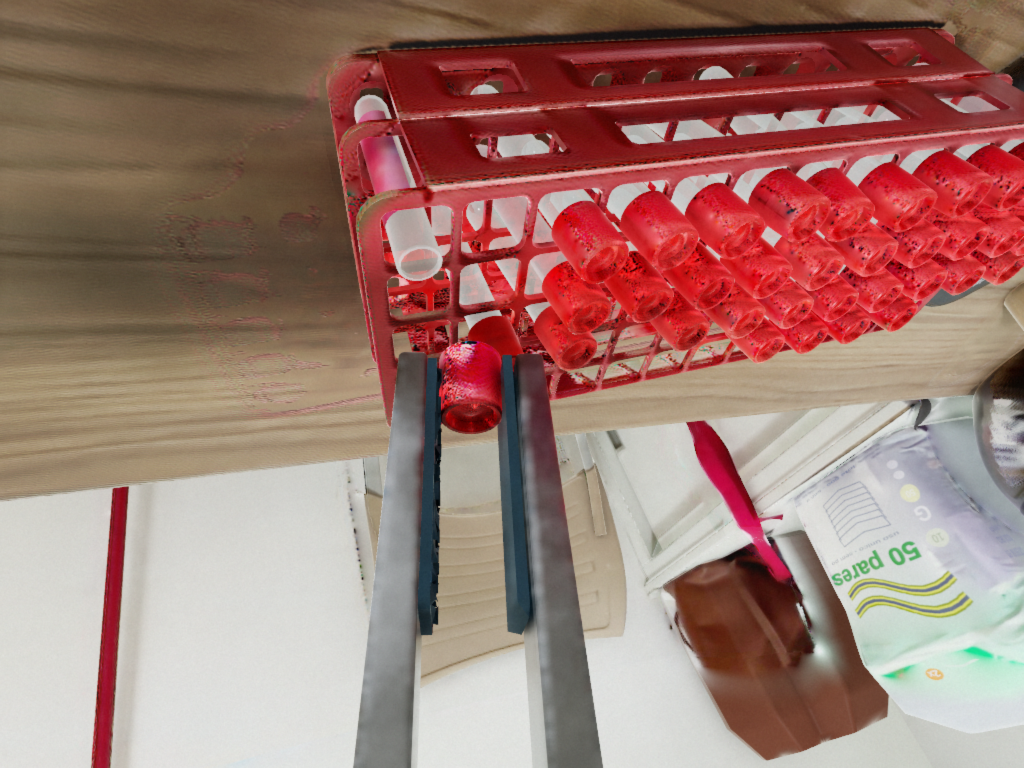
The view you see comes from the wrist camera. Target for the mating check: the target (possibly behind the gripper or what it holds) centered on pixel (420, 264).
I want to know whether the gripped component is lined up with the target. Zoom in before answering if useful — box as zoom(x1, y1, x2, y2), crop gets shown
zoom(330, 180, 610, 460)
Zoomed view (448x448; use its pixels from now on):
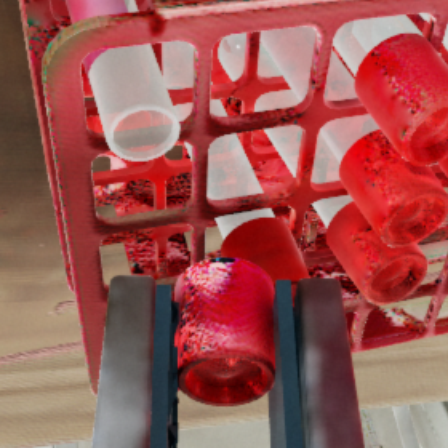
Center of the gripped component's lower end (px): (224, 288)
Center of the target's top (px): (144, 134)
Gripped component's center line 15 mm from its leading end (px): (226, 373)
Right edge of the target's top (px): (180, 123)
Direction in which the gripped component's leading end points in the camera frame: [-0.06, -0.80, 0.60]

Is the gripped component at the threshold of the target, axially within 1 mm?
No
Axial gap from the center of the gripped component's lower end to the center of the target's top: 24.3 mm
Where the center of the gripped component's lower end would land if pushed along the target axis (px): (185, 173)
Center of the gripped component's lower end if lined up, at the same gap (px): (181, 254)
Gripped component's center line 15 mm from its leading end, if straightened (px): (252, 371)

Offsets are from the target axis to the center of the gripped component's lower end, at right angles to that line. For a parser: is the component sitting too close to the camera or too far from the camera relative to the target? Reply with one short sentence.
It is too far from the camera.

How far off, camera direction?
10.5 mm too far from the camera.

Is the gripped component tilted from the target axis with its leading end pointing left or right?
Right

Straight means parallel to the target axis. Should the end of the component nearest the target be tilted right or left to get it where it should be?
left

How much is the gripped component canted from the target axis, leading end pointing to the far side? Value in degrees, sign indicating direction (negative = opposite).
4

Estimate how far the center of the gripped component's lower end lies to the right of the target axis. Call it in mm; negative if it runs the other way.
4.2

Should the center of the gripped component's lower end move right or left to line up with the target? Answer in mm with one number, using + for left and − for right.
4.2
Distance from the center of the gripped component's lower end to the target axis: 11.3 mm
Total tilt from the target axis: 14°
